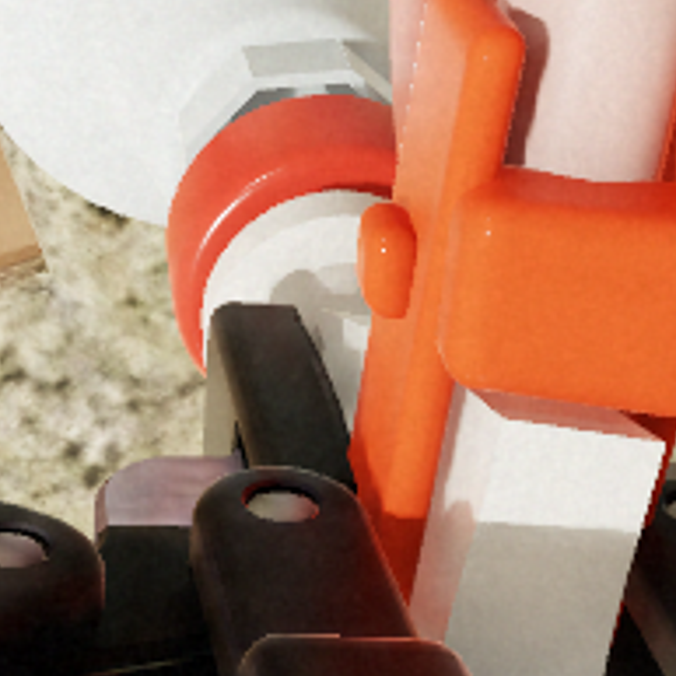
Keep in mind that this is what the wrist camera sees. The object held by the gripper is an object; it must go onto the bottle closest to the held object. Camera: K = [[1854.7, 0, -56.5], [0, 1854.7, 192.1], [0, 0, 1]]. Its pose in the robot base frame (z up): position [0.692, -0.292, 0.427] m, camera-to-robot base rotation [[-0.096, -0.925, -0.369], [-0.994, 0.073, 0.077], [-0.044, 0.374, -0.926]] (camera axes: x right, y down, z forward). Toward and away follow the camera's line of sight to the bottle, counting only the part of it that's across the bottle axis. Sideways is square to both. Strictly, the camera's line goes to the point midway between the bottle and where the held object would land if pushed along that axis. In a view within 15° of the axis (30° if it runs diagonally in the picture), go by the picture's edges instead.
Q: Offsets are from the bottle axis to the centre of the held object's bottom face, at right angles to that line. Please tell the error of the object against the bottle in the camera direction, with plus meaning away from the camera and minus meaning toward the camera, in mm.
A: +4.6 mm
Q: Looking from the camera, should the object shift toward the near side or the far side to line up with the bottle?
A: Near side
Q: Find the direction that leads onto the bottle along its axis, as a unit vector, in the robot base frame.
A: [0.00, 0.00, -1.00]
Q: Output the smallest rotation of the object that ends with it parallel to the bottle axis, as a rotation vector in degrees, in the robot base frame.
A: [1, 2, 0]
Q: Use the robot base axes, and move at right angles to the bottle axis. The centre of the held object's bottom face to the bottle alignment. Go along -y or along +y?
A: +y
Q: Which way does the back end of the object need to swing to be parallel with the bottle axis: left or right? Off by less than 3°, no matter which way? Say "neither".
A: neither
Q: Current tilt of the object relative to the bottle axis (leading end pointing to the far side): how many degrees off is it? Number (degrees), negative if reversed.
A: -2
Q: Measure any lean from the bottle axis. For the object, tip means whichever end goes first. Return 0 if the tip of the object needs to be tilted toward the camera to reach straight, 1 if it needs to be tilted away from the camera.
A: 1
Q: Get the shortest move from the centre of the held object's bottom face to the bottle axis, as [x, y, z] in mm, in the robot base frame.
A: [4.6, 0.8, 0.0]
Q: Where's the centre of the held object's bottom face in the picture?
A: (318, 235)
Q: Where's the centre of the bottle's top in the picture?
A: (305, 184)
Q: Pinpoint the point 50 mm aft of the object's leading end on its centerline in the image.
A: (397, 493)
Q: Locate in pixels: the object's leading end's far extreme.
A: (363, 360)
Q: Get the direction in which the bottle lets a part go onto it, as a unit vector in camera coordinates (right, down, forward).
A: [0.04, -0.37, 0.93]
